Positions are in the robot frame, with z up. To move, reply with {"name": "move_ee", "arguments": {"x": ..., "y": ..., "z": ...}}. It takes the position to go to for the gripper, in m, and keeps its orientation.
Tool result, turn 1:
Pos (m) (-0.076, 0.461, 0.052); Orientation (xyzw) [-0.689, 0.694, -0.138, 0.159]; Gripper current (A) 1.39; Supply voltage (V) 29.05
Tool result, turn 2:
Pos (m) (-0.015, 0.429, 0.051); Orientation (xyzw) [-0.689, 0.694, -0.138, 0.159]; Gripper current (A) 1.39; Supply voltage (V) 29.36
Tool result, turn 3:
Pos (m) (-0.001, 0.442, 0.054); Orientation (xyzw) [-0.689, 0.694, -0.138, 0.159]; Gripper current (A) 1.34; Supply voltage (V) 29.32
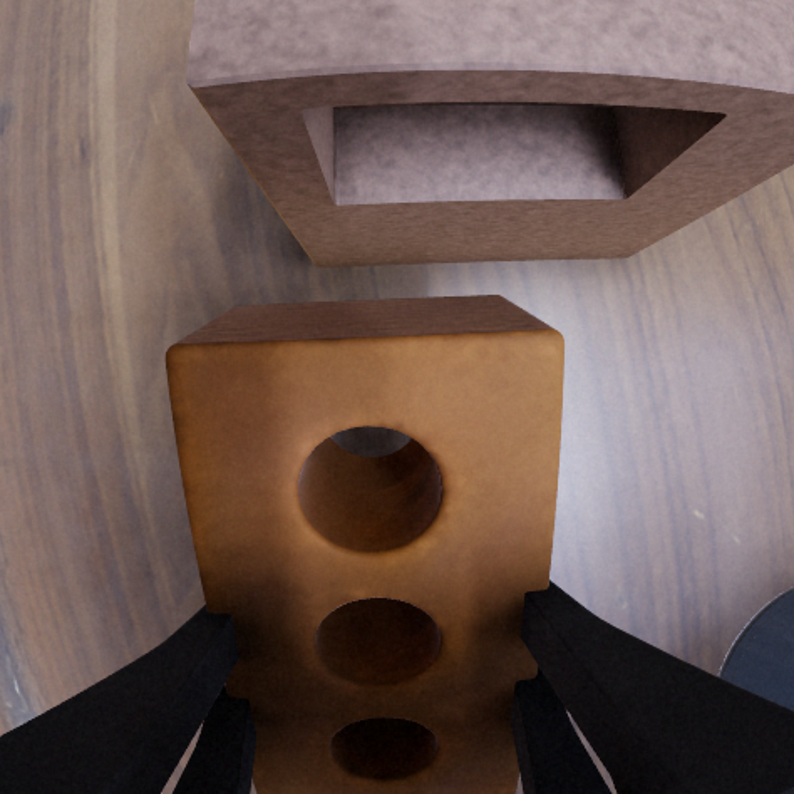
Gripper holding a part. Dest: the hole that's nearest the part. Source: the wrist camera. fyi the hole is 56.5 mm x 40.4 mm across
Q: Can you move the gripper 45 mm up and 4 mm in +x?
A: {"name": "move_ee", "arguments": {"x": 0.003, "y": 0.442, "z": 0.099}}
